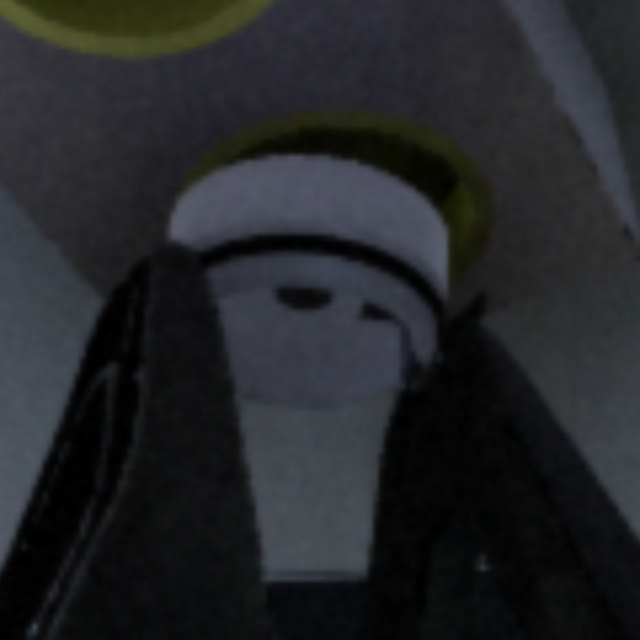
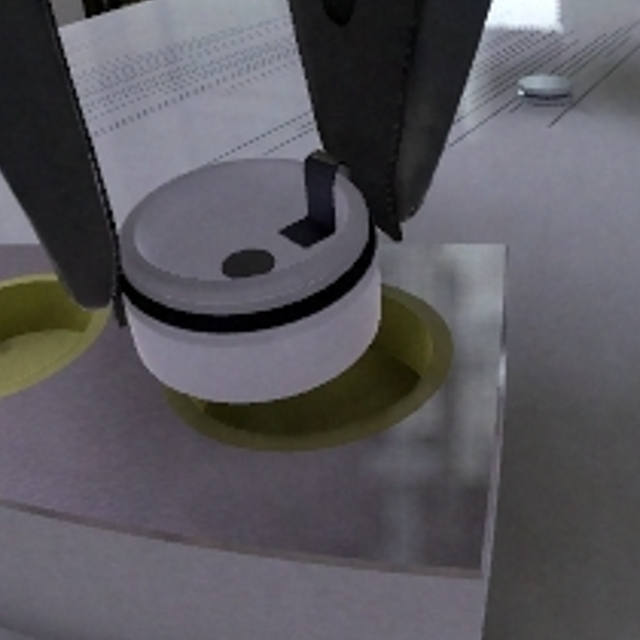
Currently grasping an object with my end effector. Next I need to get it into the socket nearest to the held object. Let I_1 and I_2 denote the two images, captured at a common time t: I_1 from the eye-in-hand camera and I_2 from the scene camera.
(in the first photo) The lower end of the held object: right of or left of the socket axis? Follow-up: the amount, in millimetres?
left, 2.7 mm

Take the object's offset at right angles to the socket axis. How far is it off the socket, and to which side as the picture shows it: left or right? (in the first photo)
2.7 mm to the left

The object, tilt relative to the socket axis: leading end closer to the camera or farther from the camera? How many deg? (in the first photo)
closer, 6.6°

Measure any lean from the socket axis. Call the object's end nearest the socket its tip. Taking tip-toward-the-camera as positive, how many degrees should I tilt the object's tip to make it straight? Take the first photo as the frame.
-6.6 degrees

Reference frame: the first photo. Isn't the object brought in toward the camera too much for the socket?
Yes

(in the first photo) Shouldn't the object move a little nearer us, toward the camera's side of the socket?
No

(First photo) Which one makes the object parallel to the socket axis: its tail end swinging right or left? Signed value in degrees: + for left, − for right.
-4.3
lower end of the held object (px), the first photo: (308, 235)
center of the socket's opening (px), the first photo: (334, 223)
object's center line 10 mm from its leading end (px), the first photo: (302, 320)
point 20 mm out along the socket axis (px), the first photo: (340, 379)
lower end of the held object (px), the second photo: (256, 316)
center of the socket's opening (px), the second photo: (305, 351)
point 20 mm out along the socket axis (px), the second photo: (280, 186)
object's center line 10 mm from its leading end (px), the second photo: (244, 240)
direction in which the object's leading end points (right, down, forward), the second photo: [0.11, 0.80, 0.59]
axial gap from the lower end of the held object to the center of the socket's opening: 5.0 mm
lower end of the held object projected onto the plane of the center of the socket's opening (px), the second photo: (263, 353)
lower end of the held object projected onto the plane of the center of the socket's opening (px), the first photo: (307, 198)
